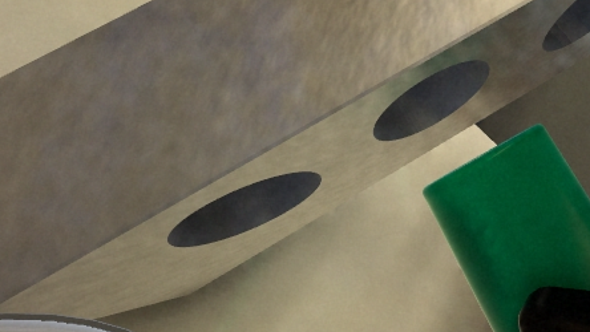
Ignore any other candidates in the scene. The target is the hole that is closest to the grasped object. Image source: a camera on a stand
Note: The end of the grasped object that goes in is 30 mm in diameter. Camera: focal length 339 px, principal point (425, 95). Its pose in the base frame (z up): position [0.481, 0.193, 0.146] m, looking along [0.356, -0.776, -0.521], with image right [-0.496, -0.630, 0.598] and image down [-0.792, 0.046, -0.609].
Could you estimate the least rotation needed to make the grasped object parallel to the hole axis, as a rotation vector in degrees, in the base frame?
[0, 7, -6]
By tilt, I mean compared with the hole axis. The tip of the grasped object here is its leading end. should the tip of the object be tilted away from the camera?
yes
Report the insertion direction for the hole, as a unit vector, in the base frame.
[1.00, 0.00, 0.00]
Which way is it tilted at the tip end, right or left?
right
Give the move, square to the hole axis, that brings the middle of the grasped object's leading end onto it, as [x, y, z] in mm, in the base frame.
[0.0, 0.0, -3.0]
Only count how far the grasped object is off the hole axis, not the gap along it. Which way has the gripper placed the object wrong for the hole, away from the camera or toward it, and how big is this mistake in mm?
Toward the camera, 1.6 mm.
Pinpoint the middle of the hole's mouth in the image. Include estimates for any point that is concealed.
(433, 104)
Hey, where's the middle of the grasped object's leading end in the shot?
(479, 155)
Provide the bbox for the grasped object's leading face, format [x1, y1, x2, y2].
[420, 121, 540, 189]
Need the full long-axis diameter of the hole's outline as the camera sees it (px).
135
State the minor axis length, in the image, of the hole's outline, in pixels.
44
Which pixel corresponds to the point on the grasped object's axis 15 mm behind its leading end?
(516, 219)
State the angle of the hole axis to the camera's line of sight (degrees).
71
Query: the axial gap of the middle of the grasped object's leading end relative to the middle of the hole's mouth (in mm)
16.4
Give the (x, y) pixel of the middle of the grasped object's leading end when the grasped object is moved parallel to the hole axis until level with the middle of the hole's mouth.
(441, 96)
